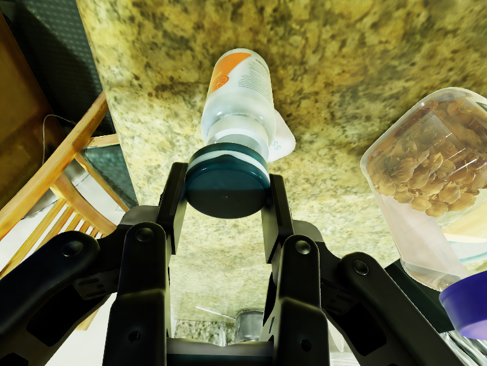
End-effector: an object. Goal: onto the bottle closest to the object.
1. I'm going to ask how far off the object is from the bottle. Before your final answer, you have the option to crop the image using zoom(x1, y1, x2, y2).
zoom(130, 50, 300, 220)
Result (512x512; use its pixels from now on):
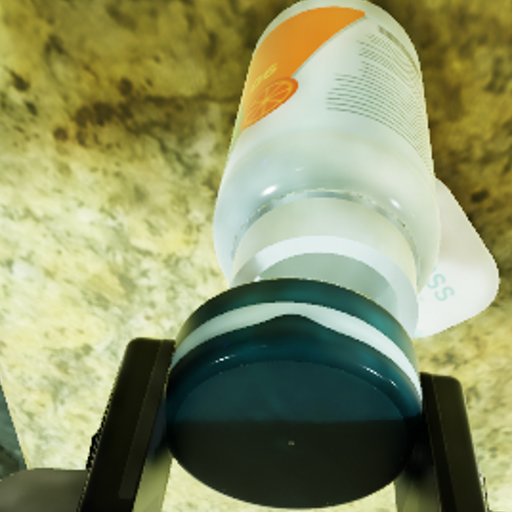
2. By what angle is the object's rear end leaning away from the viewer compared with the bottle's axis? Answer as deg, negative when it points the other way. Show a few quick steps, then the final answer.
Leading end at (296, 373)
10 mm back along its center line: (292, 419)
If it were straight, that would be at (291, 419)
The difference has a component of 0.1 px away from the viewer
At about 4.13 px/mm, that's 0.1 / 4.13 = 0.0 mm
Its rear end leans asin(0.0 / 10) = 0° that way
Answer: 0
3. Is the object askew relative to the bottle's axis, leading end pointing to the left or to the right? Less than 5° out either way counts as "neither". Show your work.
Leading end at (296, 373)
10 mm back along its center line: (292, 419)
If it were straight, that would be at (291, 419)
The difference has a component of 1.4 px to the right
At about 6.42 px/mm, that's 1.4 / 6.42 = 0.2 mm
Its rear end leans asin(0.2 / 10) = 1° that way, so its leading end points to the left
Answer: neither
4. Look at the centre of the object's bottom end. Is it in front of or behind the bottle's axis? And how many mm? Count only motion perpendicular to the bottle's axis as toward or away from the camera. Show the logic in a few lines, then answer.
Leading end at (296, 373), bottle at (322, 317)
Gap along the axis ≈ 25.1 mm
Pushed straight on, it lands at (305, 277)
Its miss has a component of 37.7 px toward the viewer
Scale that way ≈ 3.98 px/mm
Offset = 37.7 / 3.98 = 9.5 mm
Answer: 9.5 mm in front
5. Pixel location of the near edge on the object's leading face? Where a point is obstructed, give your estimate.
(302, 276)
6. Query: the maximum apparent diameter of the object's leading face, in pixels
247
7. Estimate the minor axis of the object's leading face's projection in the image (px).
171
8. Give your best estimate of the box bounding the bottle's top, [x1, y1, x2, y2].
[227, 237, 417, 382]
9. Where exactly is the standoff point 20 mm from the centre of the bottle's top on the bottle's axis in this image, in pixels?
(317, 391)
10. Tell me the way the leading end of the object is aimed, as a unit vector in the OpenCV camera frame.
[0.01, -0.75, 0.66]
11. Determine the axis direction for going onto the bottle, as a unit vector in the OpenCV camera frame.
[0.03, -0.75, 0.67]
